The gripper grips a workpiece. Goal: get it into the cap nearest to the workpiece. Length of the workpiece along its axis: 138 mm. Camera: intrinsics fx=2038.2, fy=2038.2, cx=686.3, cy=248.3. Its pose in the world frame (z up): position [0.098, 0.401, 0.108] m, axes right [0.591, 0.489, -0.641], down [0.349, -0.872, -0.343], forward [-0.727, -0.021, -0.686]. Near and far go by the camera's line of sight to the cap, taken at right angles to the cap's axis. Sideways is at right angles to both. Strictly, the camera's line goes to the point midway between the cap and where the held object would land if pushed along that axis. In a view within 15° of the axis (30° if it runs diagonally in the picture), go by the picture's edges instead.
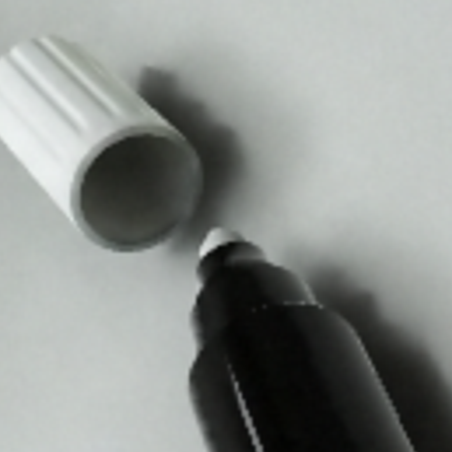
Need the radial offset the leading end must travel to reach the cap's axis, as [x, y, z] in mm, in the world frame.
[-0.1, -2.0, 1.3]
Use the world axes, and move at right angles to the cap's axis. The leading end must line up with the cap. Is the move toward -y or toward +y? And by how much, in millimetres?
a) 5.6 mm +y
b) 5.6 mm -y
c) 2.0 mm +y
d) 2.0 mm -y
d
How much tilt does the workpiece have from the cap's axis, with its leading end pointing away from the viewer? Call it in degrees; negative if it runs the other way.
-2
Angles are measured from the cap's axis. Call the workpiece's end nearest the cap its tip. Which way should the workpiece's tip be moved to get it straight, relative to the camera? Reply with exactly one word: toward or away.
away
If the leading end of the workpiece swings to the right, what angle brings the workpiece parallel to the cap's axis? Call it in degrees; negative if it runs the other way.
-13
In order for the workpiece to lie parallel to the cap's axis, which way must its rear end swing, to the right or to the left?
right
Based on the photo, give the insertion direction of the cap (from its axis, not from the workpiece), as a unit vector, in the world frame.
[-1.00, 0.06, 0.00]
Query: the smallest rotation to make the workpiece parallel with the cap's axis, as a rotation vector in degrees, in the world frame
[0, 3, 13]
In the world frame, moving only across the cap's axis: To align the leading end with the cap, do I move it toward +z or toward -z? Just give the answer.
+z
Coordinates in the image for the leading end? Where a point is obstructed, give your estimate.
(216,234)
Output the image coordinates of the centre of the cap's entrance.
(138,190)
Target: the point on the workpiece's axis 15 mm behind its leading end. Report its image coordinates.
(257,330)
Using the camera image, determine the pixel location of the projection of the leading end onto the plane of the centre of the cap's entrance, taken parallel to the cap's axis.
(159,177)
